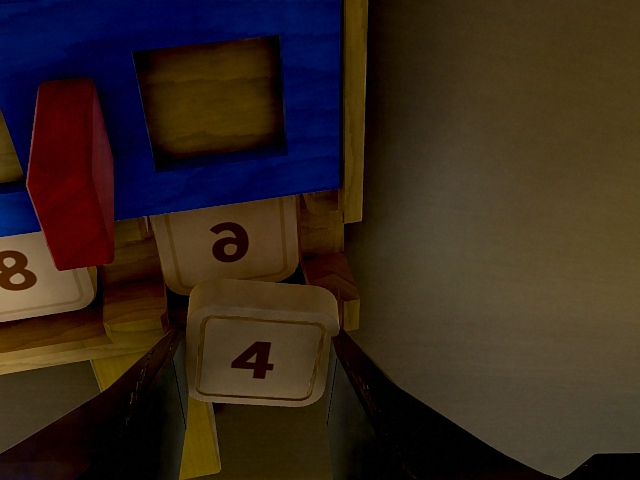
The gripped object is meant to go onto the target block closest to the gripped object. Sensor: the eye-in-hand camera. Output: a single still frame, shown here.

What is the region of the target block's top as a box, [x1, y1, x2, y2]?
[145, 176, 300, 301]
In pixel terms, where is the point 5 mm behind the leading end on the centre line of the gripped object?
x=259, y=350
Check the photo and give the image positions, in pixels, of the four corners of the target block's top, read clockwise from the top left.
x=145, y=197, x=295, y=176, x=300, y=280, x=168, y=301
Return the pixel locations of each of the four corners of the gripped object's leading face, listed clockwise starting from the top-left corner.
x=191, y=273, x=341, y=285, x=318, y=381, x=184, y=372
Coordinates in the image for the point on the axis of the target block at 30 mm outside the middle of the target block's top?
x=249, y=357
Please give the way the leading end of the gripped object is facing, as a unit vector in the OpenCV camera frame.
[-0.05, -0.65, 0.76]
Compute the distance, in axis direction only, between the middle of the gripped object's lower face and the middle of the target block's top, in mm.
14.6 mm
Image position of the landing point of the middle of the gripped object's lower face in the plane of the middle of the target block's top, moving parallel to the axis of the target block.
x=249, y=279
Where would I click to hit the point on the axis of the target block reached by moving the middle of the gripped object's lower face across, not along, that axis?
x=238, y=294
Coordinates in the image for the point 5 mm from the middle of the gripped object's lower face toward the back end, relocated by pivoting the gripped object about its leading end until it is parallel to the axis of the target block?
x=263, y=350
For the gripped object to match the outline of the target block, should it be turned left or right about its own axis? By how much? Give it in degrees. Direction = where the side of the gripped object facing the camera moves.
left, 11°
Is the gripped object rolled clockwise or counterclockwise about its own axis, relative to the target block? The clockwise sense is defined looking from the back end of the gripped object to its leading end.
clockwise
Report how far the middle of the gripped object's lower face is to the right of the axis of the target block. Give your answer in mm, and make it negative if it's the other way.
2.7
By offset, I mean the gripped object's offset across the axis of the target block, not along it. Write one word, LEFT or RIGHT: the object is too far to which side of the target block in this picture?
RIGHT
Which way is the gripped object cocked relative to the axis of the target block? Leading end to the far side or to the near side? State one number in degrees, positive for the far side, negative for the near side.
2
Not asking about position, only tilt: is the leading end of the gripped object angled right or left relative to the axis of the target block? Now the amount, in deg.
right, 9°
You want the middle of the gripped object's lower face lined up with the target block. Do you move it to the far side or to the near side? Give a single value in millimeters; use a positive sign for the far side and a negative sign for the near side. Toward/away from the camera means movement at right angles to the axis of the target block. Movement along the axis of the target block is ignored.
-11.6
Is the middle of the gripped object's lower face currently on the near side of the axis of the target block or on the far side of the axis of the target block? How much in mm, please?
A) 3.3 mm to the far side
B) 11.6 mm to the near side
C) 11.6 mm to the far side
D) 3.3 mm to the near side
C
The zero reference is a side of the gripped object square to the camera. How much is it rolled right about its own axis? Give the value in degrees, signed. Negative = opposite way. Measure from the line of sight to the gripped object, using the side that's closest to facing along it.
6
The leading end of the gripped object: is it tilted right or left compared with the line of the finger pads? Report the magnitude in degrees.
left, 1°
